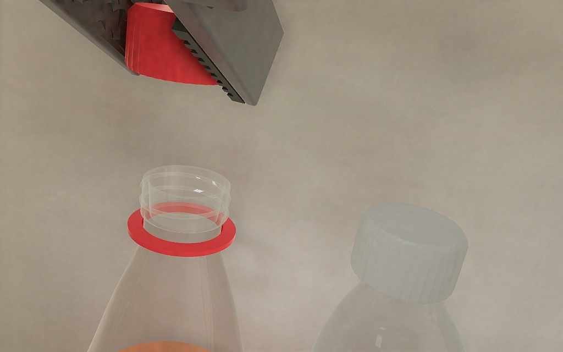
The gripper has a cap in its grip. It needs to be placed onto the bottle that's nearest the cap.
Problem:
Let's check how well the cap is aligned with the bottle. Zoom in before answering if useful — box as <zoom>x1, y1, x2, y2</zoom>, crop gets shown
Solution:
<zoom>30, 0, 290, 260</zoom>
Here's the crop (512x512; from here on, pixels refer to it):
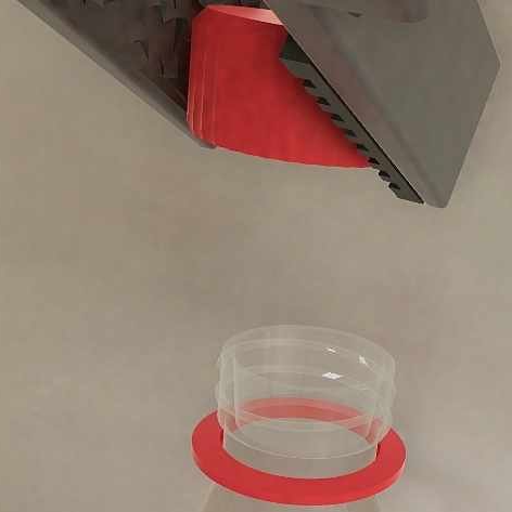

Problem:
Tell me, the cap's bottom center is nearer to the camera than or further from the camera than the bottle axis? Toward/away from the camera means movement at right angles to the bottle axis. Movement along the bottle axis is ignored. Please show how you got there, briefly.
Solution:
Bottom at (299, 142), bottle at (310, 356)
Gap along the axis ≈ 30.3 mm
Pushed straight on, it lands at (280, 342)
Its miss has a component of 10.9 px further from the camera
Scale that way ≈ 2.53 px/mm
Offset = 10.9 / 2.53 = 4.3 mm
Final answer: further

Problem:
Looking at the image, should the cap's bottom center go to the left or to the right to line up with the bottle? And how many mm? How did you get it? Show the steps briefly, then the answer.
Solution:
Bottom at (299, 142), bottle at (310, 356)
Gap along the axis ≈ 30.3 mm
Pushed straight on, it lands at (280, 342)
Its miss has a component of 31.0 px to the left
Scale that way ≈ 6.85 px/mm
Offset = 31.0 / 6.85 = 4.5 mm
Final answer: right, 4.5 mm

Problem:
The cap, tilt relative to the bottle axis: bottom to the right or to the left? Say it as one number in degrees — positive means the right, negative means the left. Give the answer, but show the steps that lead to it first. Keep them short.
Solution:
Bottom at (299, 142)
10 mm back along its center line: (306, 70)
If it were straight, that would be at (306, 70)
The difference has a component of 0.2 px to the right
At about 7.5 px/mm, that's 0.2 / 7.5 = 0.0 mm
Its top leans asin(0.0 / 10) = 0° that way
Final answer: 0
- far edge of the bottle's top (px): (312, 325)
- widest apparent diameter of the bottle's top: 175 px
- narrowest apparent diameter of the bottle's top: 66 px
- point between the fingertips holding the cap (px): (344, 103)
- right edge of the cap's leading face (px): (407, 157)
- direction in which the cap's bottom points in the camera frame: [-0.16, 0.93, 0.34]
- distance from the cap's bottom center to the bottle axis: 6.2 mm
